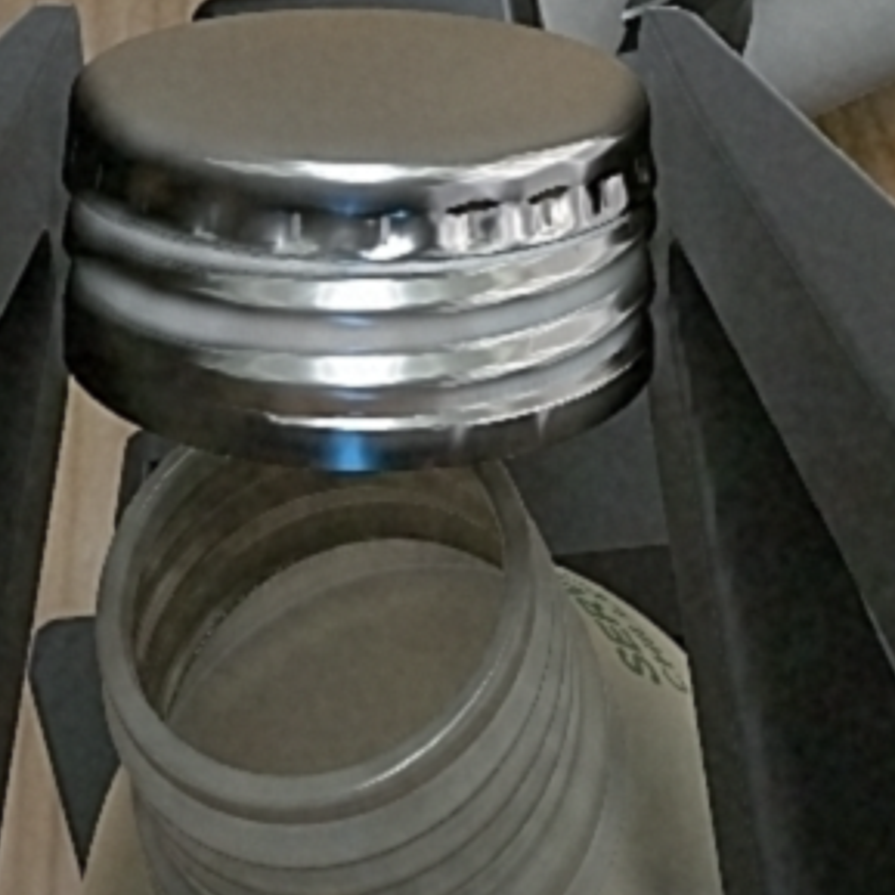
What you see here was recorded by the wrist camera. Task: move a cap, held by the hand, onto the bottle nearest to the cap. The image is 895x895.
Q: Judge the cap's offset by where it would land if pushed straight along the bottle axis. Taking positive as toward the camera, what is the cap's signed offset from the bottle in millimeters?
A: +3.0 mm

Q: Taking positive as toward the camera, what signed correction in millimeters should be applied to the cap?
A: -3.0 mm

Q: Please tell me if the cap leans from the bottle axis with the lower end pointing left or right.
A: Left

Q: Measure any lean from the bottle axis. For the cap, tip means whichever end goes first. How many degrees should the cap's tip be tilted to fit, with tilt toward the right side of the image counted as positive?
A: 18.0°

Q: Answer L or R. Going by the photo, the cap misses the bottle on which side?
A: R

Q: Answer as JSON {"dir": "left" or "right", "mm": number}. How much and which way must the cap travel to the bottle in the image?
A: {"dir": "left", "mm": 8.4}

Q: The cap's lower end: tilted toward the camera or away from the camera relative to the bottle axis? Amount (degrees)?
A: 24.1° toward

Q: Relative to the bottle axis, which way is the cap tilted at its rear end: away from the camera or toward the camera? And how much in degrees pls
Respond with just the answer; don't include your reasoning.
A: 24.1° away

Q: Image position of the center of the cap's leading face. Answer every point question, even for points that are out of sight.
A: (356, 325)

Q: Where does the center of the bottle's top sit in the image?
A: (308, 568)

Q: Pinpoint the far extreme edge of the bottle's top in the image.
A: (256, 391)

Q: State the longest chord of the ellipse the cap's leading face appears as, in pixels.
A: 596

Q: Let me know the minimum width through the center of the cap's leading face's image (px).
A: 251

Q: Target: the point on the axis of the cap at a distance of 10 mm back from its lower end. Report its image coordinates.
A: (357, 175)

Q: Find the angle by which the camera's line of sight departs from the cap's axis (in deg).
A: 67.0

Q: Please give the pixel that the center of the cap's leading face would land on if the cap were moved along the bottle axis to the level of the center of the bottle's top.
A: (427, 560)
